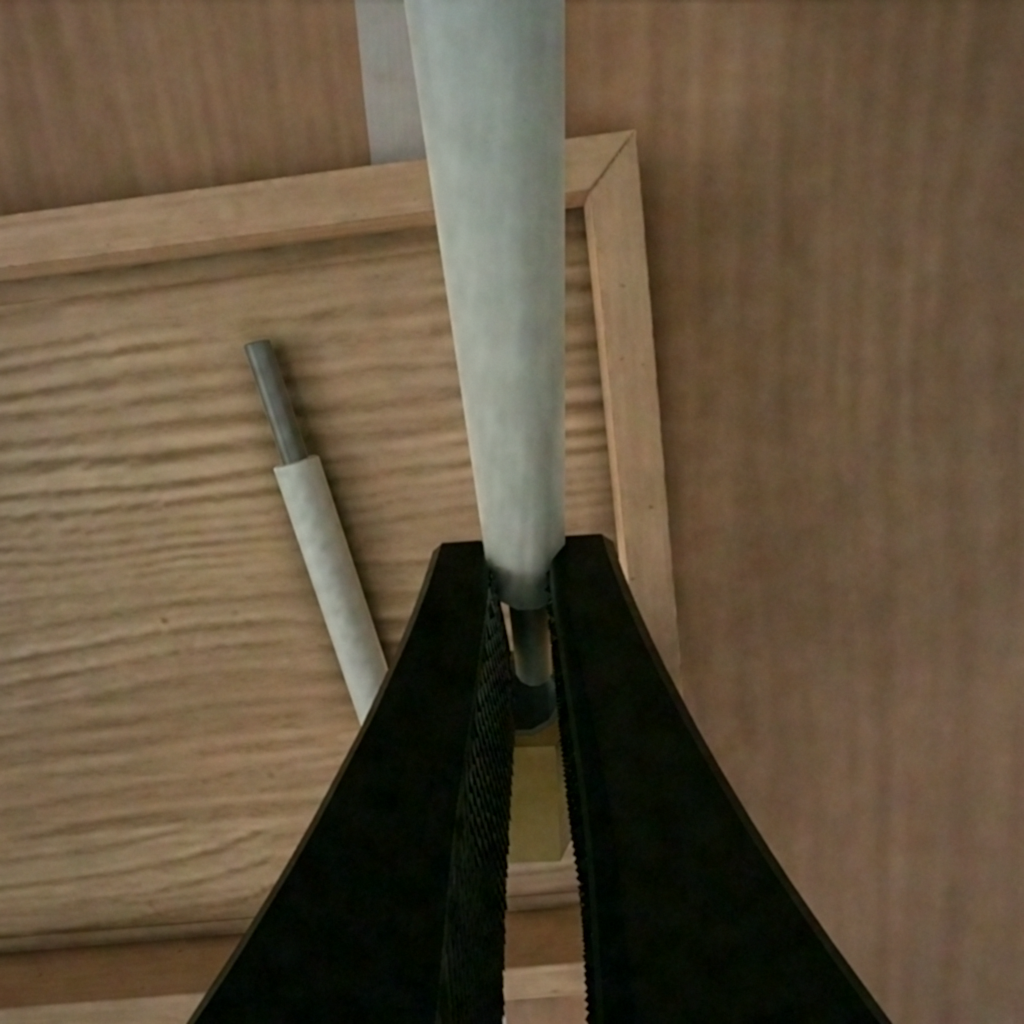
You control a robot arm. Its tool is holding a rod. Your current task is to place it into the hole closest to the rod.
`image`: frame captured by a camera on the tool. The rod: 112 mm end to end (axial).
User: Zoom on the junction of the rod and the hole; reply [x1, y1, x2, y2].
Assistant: [420, 480, 760, 820]
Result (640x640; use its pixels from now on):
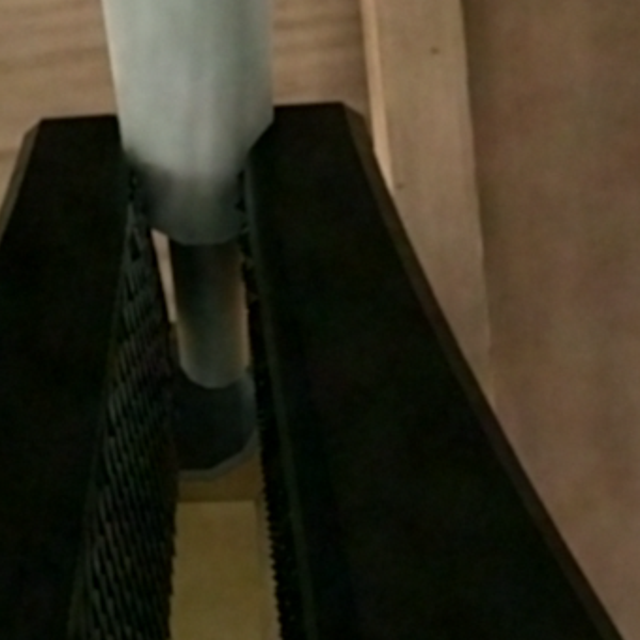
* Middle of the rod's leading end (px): (214, 358)
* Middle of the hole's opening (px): (190, 407)
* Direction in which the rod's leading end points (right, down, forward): [0.06, 0.61, 0.79]
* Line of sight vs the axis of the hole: 30 deg
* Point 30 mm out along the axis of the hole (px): (162, 136)
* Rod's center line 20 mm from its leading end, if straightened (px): (200, 175)
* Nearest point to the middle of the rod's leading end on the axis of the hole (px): (185, 362)
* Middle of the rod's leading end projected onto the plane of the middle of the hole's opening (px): (217, 403)
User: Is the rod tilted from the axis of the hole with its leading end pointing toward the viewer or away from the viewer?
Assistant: Away
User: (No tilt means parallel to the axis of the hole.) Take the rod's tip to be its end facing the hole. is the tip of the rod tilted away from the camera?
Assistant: yes
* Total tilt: 6 deg
